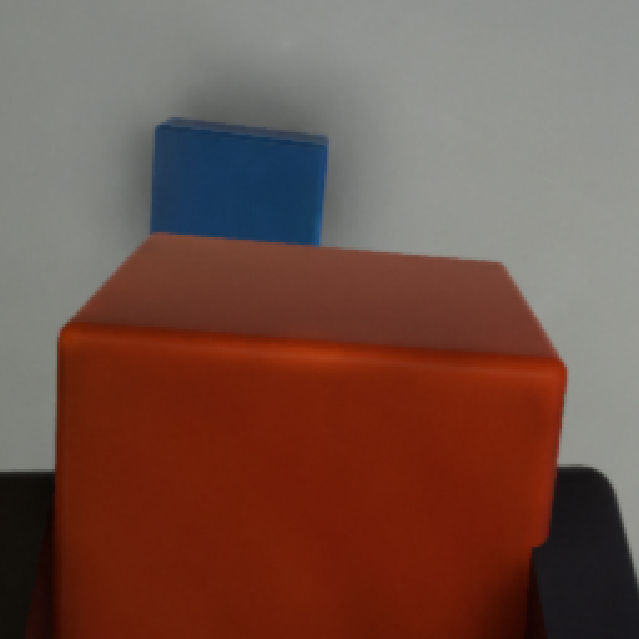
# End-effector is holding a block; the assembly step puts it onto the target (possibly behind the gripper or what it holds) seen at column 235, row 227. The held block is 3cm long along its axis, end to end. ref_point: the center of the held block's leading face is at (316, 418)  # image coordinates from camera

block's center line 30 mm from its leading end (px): (301, 587)
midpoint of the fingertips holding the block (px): (293, 558)
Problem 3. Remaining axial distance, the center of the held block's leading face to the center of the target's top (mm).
Unclear when looking along the axis: about 95 to 117 mm. A side view would settle it.
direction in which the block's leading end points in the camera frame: [-0.10, -0.25, 0.96]
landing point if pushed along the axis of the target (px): (342, 191)
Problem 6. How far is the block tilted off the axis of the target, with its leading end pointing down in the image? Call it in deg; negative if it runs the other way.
1.3
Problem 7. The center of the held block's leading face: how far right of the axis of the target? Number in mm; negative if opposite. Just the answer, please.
19
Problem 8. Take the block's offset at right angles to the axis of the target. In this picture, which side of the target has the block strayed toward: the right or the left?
It has strayed toward the right.
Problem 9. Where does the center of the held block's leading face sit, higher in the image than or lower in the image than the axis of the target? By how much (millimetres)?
higher, 6 mm
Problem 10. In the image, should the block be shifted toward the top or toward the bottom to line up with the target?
Toward the bottom
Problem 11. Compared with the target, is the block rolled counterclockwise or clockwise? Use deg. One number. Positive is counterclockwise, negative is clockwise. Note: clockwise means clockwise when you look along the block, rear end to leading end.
0.6
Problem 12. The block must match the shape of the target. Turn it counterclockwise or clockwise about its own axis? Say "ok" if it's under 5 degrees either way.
ok
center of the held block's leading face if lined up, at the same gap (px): (89, 494)
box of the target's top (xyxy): [144, 124, 328, 324]
